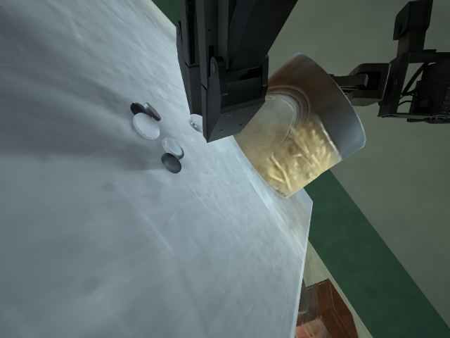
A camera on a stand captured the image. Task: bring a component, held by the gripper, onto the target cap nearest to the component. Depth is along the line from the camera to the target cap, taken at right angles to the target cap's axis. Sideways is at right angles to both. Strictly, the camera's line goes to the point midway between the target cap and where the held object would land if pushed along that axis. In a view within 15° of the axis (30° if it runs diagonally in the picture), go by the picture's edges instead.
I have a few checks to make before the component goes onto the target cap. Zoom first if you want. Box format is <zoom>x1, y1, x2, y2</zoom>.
<zoom>130, 80, 230, 180</zoom>
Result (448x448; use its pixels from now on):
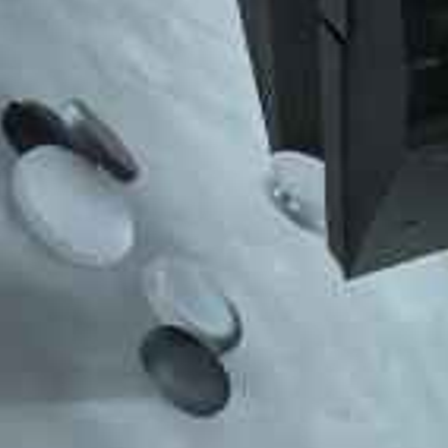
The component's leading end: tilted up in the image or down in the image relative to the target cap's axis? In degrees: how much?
Down, 15°
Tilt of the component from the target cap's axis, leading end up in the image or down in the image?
Down
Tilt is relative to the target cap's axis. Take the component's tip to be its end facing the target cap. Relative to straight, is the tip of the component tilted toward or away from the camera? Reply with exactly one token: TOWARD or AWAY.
AWAY
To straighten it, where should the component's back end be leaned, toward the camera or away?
It should be leaned away from the camera.
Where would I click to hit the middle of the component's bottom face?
(316, 202)
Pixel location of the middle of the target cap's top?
(201, 299)
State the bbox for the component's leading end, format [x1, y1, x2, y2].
[259, 162, 369, 245]
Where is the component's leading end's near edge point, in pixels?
(296, 224)
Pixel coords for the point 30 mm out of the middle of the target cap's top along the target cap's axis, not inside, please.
(331, 184)
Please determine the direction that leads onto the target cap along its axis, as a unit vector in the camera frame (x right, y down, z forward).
[-0.76, 0.55, 0.34]
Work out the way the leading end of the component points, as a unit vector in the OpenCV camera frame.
[-0.54, 0.65, 0.54]
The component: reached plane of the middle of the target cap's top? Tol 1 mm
No
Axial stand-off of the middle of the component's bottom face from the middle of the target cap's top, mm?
25.9 mm
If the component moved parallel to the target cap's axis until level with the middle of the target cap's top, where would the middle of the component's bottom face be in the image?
(204, 300)
